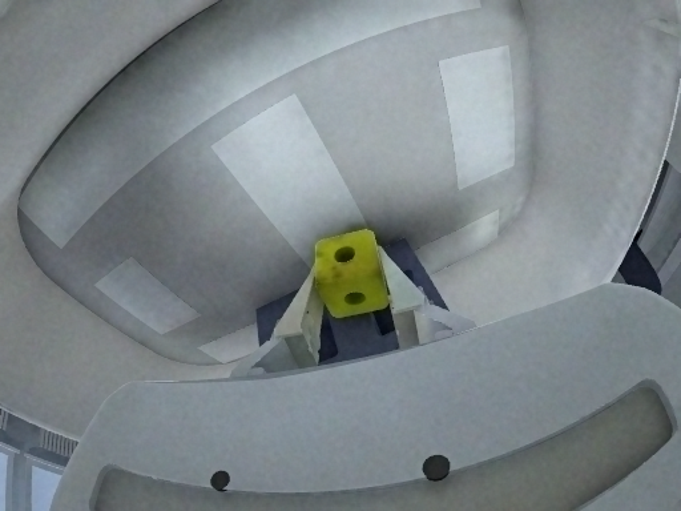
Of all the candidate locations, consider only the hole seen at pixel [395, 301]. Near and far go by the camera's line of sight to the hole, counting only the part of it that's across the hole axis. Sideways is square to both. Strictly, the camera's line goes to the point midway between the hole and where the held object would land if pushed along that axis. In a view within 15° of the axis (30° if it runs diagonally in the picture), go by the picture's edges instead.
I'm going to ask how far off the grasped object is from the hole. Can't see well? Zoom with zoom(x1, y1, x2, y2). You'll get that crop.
zoom(260, 200, 500, 440)
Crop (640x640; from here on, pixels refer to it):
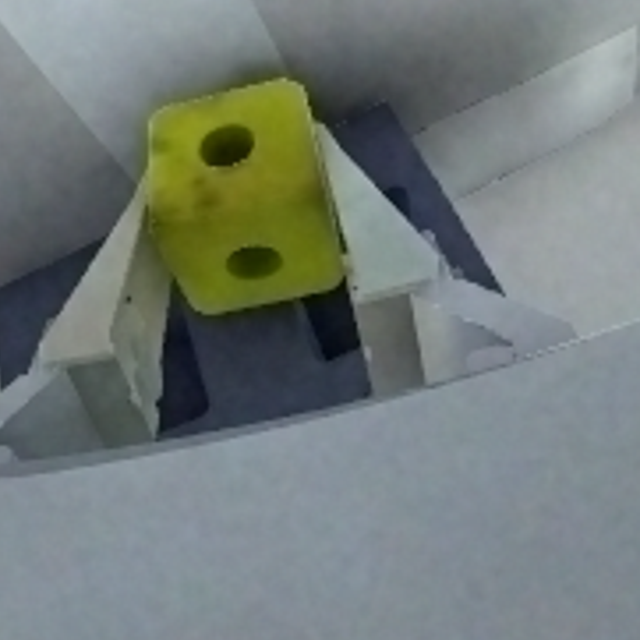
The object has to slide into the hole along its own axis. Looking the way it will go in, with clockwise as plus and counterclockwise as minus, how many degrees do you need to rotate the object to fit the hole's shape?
-11°
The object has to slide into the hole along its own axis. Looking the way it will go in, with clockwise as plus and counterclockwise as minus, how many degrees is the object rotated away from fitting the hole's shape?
+11°
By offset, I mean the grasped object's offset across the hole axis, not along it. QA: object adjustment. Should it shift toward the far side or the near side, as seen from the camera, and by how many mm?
Near side, 14 mm
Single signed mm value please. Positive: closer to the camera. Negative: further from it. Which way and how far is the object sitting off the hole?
-14
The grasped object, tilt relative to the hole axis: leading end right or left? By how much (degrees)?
left, 7 degrees
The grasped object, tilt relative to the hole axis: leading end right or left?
left
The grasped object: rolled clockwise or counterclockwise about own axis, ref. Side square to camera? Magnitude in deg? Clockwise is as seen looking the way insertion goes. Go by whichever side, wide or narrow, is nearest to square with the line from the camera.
clockwise, 11 degrees
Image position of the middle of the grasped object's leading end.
(264, 244)
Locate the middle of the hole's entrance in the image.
(363, 269)
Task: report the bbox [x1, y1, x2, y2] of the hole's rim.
[270, 181, 466, 366]
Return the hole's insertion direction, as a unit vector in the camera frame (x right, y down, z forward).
[0.37, 0.60, 0.70]
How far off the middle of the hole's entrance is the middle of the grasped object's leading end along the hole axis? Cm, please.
0.9 cm
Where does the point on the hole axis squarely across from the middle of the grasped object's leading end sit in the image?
(354, 250)
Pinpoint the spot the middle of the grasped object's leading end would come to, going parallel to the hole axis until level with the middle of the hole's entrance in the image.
(276, 263)
